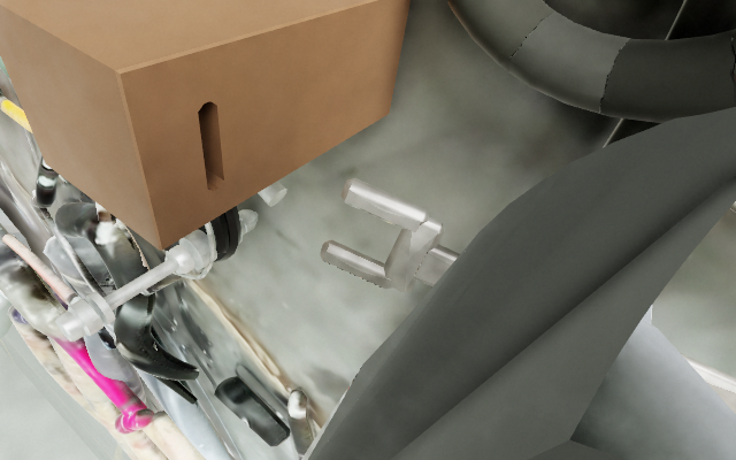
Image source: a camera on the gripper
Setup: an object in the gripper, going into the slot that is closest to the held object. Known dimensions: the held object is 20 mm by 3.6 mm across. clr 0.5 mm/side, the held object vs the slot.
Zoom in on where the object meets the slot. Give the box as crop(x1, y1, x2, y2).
crop(130, 0, 550, 420)
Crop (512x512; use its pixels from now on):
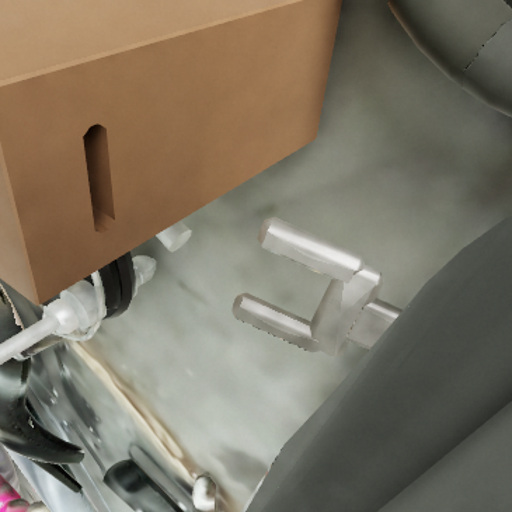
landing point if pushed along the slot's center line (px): [111, 186]
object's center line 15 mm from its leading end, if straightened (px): [327, 316]

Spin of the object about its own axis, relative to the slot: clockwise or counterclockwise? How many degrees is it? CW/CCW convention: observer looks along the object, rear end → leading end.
clockwise, 8 deg

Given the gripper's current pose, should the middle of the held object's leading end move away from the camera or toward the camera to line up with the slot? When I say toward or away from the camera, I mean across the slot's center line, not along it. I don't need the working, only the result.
toward

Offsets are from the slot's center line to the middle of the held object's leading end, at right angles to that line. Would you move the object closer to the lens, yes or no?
Yes
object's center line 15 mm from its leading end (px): [335, 307]

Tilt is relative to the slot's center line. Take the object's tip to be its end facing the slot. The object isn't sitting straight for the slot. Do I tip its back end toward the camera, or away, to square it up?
Toward

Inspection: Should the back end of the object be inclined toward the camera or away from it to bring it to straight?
The back end should be inclined 19° toward the camera.
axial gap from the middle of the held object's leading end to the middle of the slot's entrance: 30.2 mm

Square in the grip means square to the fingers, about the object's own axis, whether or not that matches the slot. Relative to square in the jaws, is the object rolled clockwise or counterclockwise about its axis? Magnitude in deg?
clockwise, 11 deg
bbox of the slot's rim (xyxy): [83, 124, 115, 232]
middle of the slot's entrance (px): [100, 182]
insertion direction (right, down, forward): [-0.81, -0.48, 0.35]
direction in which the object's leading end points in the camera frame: [-0.91, -0.41, 0.02]
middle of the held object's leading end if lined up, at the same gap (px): [239, 265]
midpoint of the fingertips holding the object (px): [478, 355]
